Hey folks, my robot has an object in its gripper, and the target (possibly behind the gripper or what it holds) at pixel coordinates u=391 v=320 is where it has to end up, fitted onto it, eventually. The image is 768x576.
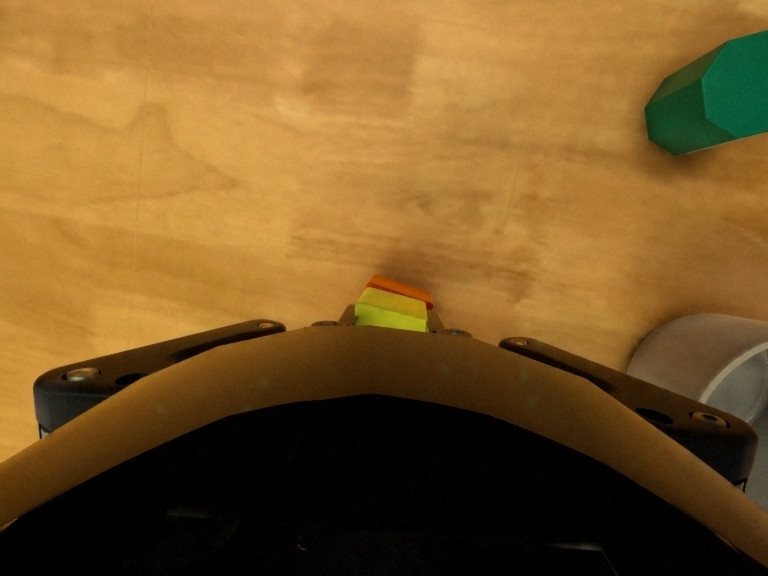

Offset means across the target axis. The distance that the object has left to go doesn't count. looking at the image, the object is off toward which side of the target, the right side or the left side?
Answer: the right side
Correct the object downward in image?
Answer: No
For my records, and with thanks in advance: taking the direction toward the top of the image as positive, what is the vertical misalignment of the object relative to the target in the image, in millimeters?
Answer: -0.8 mm
